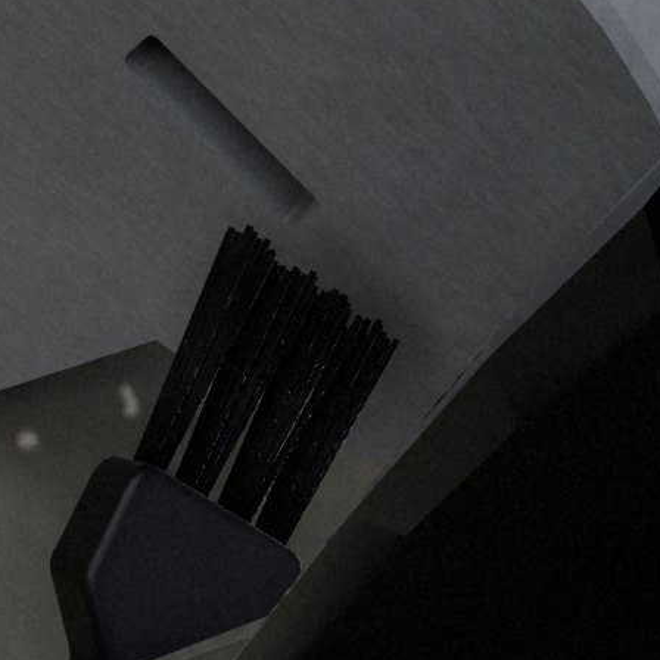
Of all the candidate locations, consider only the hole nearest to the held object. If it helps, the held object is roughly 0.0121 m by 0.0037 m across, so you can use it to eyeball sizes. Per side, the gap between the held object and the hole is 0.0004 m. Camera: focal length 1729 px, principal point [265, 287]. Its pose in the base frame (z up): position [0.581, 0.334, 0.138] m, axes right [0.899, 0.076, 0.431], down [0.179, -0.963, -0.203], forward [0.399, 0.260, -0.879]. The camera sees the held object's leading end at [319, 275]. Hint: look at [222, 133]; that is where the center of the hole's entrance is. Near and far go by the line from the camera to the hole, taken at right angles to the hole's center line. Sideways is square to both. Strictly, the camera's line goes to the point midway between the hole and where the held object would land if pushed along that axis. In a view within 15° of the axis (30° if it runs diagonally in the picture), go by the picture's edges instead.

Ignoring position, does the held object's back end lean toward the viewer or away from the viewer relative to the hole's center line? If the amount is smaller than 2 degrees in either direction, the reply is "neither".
Away
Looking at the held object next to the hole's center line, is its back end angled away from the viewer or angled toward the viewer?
Away
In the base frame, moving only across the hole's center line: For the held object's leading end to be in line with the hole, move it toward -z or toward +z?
-z
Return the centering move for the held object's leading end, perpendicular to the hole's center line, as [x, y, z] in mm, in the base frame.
[-6.6, 4.5, -4.4]
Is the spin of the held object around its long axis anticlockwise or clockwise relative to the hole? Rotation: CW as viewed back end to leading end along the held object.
Clockwise
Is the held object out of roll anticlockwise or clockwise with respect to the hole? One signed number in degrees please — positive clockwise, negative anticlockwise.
20
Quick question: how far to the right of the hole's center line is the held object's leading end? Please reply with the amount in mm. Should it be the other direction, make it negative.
8.6
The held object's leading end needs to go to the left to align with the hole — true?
Yes
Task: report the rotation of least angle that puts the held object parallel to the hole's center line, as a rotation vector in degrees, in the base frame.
[-7, 5, -15]
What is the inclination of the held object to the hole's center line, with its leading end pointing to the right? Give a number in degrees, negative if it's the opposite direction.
-13
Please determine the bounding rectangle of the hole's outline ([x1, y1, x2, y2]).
[120, 32, 326, 227]
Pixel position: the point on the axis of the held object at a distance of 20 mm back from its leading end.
[144, 641]
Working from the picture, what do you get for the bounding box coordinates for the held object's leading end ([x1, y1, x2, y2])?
[233, 215, 403, 332]
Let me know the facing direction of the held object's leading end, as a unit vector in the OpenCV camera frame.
[0.42, -0.87, 0.25]
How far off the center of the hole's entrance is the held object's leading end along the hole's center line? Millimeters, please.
4.3 mm
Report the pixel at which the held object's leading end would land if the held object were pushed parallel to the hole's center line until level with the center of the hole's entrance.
[366, 218]
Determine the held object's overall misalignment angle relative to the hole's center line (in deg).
17 degrees
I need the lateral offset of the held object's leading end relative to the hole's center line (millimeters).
9.1 mm
